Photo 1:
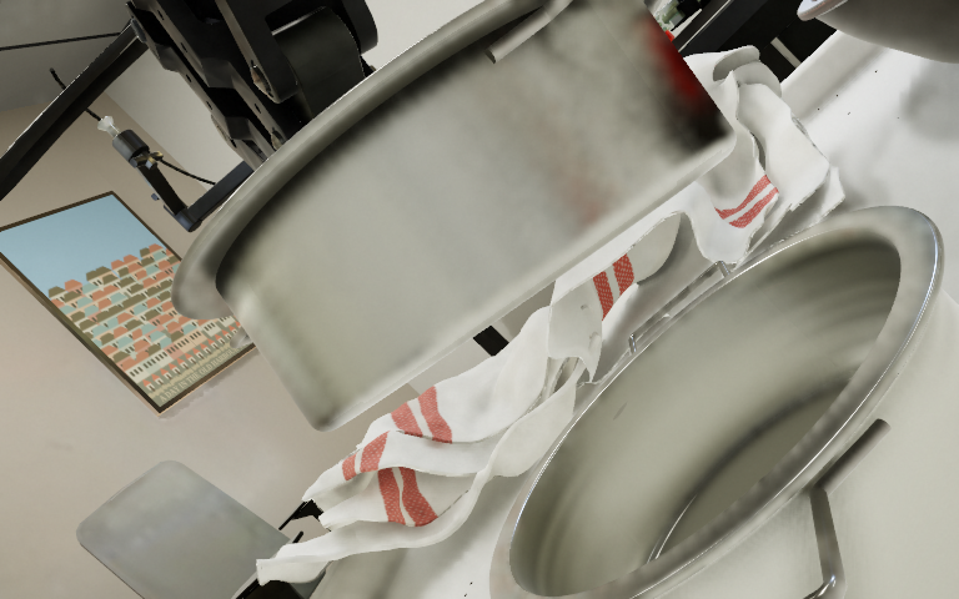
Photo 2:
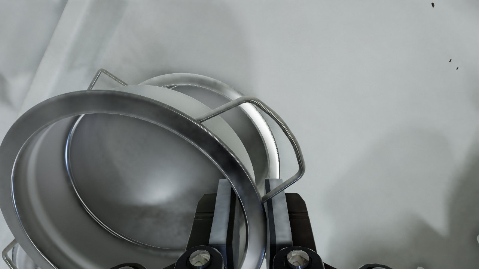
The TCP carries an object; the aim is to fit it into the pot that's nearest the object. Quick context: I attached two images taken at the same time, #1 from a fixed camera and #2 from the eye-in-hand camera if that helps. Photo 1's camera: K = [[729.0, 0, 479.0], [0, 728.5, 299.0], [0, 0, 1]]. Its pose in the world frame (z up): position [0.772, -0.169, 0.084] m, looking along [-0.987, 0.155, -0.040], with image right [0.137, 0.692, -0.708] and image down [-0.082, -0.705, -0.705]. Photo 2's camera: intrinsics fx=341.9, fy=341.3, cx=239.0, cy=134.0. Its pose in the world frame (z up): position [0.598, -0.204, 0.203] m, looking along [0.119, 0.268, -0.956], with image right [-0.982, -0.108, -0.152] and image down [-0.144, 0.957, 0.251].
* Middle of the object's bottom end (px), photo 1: (527, 293)
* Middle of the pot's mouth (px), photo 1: (678, 396)
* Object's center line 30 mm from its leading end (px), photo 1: (429, 153)
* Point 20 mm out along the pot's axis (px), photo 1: (600, 319)
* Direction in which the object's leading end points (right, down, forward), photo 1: [0.57, 0.82, -0.02]
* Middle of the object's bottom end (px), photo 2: (157, 178)
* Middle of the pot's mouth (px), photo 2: (186, 167)
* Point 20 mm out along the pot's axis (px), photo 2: (173, 182)
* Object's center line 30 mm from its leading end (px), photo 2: (127, 224)
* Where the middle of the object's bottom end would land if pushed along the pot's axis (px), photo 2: (181, 154)
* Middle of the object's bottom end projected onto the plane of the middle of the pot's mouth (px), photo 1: (659, 425)
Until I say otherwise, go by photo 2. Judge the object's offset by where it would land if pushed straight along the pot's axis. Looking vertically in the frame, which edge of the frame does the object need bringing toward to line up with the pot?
The bottom edge
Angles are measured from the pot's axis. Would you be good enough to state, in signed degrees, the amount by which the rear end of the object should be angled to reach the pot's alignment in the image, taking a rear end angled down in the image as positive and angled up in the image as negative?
-10.7°
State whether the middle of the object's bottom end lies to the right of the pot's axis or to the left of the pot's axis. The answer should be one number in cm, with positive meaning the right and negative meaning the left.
-0.20
